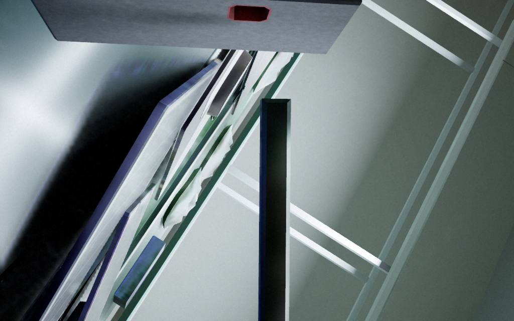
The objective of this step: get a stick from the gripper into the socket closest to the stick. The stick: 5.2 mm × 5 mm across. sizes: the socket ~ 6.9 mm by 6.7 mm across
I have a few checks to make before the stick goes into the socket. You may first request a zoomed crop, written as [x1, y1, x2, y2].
[130, 0, 430, 300]
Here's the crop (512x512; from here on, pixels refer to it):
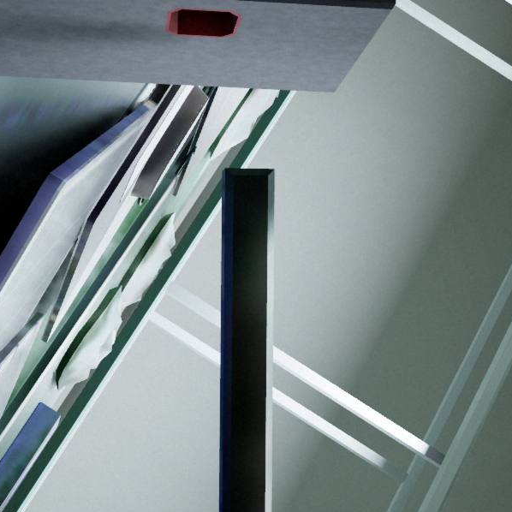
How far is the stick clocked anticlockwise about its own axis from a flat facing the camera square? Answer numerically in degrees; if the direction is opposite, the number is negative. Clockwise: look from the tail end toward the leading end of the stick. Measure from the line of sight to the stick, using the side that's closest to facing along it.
-7
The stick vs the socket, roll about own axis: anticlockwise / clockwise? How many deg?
Anticlockwise, 1 degree
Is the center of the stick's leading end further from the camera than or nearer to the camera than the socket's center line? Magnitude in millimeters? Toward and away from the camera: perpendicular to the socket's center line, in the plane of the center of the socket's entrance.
Further, 4.0 mm
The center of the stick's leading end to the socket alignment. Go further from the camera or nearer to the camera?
Nearer
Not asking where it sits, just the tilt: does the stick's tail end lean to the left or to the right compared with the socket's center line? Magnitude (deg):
0 degrees
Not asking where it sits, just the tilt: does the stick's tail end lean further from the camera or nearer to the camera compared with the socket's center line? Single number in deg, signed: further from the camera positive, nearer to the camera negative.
9
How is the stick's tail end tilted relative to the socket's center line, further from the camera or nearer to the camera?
Further
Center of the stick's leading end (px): (248, 170)
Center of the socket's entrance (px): (202, 23)
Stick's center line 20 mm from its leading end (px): (246, 358)
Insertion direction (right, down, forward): [0.01, -0.99, 0.15]
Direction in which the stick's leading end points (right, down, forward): [0.01, -1.00, 0.00]
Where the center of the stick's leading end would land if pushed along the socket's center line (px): (249, 38)
